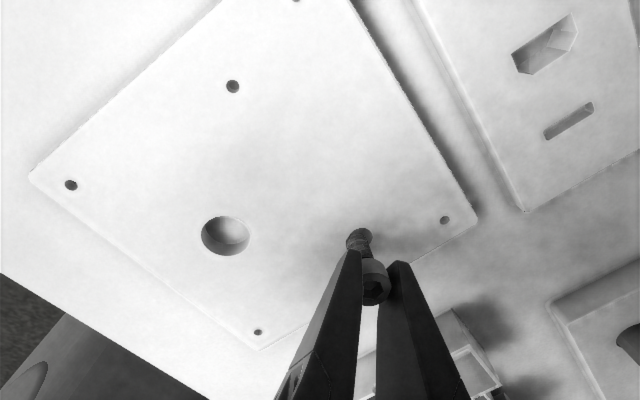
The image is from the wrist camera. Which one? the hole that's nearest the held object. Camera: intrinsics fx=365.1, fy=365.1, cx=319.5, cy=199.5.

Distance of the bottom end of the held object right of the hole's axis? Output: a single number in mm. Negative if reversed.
-2

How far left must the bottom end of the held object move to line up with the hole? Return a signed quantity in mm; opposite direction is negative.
-2

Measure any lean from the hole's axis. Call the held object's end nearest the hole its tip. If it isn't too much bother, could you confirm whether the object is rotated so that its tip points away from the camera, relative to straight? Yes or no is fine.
Yes
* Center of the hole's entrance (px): (360, 238)
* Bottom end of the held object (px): (356, 242)
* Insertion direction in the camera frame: [-0.09, -0.49, 0.87]
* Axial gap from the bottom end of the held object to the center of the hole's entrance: 2 mm
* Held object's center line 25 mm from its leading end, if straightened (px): (370, 289)
